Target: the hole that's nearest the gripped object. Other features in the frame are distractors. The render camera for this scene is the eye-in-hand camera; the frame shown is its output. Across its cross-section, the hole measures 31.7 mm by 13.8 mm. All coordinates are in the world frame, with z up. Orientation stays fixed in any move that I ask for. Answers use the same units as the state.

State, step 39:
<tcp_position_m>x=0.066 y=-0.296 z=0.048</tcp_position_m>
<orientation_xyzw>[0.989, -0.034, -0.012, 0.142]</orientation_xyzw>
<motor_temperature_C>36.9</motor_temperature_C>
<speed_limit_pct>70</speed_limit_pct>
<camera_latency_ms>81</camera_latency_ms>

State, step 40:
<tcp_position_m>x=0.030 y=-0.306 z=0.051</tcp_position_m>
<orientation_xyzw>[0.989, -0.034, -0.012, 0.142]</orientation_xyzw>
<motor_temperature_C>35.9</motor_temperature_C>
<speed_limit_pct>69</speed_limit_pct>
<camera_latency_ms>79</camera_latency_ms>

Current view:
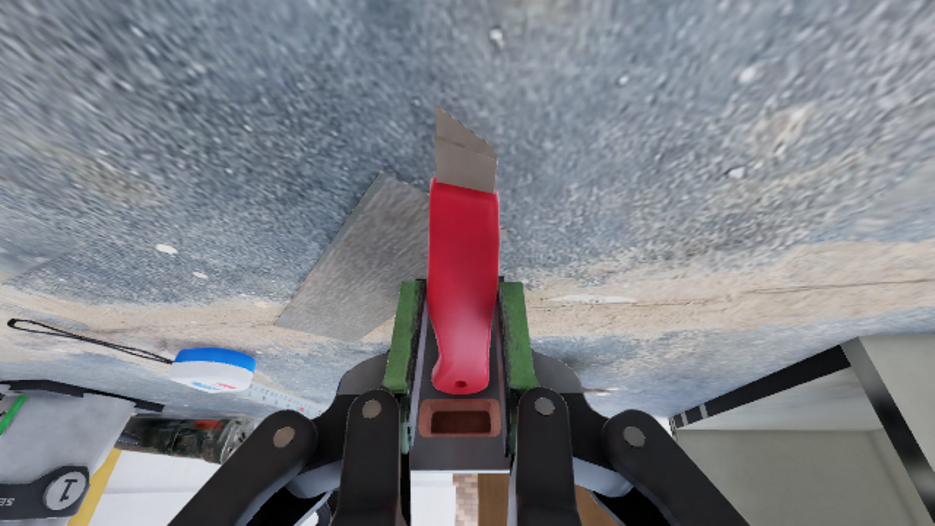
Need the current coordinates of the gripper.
x=0.030 y=-0.306 z=0.051
